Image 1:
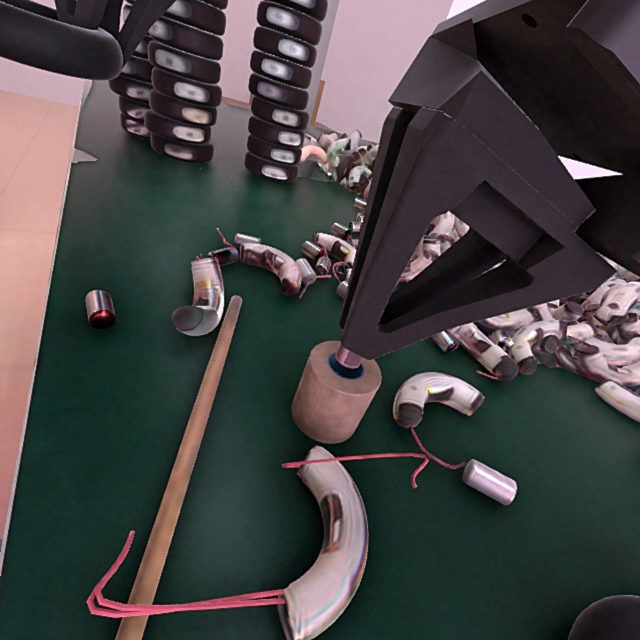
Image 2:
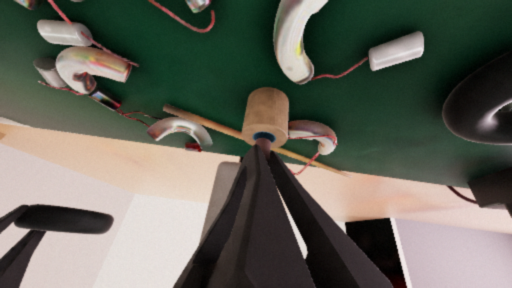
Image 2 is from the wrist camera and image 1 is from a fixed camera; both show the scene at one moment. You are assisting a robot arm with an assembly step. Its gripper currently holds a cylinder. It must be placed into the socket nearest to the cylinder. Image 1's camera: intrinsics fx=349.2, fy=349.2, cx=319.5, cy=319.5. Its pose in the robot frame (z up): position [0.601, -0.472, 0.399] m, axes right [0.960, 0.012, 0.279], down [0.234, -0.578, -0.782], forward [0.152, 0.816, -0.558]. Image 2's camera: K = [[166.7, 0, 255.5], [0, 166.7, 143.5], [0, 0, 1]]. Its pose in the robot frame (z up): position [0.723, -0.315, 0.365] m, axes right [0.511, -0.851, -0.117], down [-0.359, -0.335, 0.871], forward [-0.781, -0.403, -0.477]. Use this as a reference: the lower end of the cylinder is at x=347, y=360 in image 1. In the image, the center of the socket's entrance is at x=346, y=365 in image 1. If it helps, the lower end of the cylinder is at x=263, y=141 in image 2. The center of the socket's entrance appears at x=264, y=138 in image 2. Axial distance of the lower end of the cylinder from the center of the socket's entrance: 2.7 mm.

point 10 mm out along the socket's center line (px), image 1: x=354, y=347
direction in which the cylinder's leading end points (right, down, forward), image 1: [-0.33, 0.80, 0.49]
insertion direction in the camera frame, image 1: [-0.28, 0.78, 0.56]
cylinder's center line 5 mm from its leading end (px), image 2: x=262, y=147
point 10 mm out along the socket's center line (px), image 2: x=262, y=151
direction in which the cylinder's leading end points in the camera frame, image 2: [0.15, -0.82, 0.55]
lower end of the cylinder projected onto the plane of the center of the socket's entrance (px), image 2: x=263, y=138
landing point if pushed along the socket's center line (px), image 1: x=344, y=365
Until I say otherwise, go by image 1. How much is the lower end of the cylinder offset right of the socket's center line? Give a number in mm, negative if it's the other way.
-1
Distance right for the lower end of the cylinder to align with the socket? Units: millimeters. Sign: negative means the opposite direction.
1
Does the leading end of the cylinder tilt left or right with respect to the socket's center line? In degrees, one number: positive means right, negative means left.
-2
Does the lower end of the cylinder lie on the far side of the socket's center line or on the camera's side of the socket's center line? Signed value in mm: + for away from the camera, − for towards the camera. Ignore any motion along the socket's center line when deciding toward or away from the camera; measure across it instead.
0
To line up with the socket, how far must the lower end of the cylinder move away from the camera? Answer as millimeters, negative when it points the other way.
0
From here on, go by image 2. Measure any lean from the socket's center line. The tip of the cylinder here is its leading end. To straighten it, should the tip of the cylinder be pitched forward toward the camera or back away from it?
The tip should be pitched forward toward the camera.
